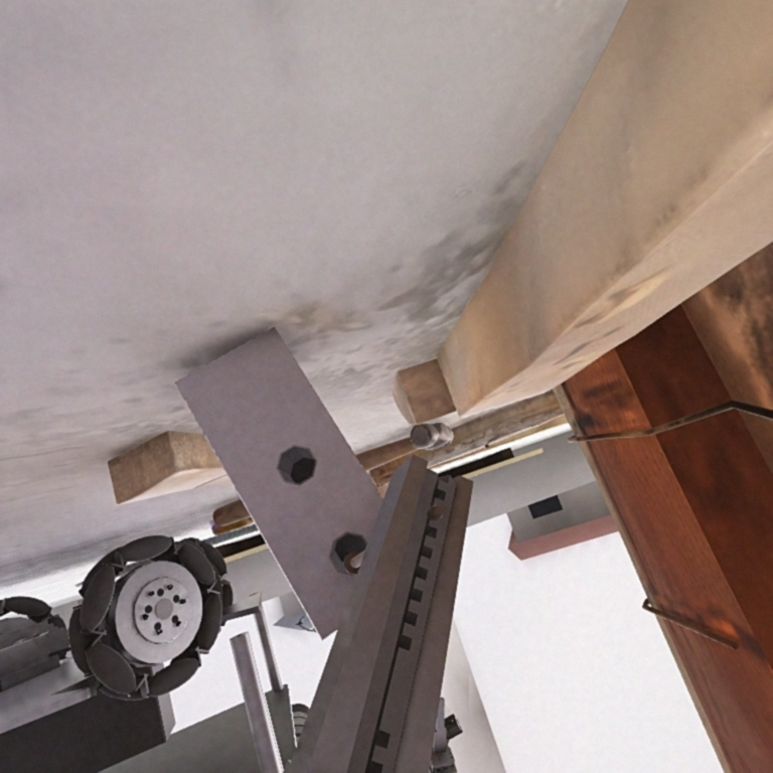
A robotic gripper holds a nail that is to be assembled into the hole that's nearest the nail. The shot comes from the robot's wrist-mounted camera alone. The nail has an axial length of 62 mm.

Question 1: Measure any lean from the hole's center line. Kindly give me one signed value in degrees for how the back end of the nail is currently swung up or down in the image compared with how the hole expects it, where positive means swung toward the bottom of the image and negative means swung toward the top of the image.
-14°
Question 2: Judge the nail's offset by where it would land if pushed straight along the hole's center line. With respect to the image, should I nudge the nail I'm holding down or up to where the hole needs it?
up
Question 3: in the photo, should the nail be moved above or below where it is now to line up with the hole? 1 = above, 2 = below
1
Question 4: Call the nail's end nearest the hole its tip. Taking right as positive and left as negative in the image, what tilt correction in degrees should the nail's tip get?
16°
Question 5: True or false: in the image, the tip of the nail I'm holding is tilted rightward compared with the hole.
False
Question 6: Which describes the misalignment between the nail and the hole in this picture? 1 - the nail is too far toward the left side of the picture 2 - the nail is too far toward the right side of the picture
2
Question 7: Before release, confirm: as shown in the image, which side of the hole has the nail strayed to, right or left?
Right
